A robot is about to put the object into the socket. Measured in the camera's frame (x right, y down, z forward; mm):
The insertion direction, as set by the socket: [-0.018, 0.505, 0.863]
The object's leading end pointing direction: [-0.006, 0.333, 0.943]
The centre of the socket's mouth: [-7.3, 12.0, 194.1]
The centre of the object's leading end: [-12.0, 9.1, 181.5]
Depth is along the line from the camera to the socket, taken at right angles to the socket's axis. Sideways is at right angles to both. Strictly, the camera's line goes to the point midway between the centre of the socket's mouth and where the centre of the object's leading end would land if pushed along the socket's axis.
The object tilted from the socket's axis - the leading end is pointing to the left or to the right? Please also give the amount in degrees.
Right, 1°
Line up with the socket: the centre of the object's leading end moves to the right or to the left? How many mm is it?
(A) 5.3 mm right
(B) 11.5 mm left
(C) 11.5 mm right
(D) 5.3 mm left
A
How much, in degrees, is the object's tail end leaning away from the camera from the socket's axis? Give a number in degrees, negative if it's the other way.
-11
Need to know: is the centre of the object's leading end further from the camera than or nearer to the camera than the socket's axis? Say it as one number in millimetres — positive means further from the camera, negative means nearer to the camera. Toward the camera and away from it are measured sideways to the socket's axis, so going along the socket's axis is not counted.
-3.5
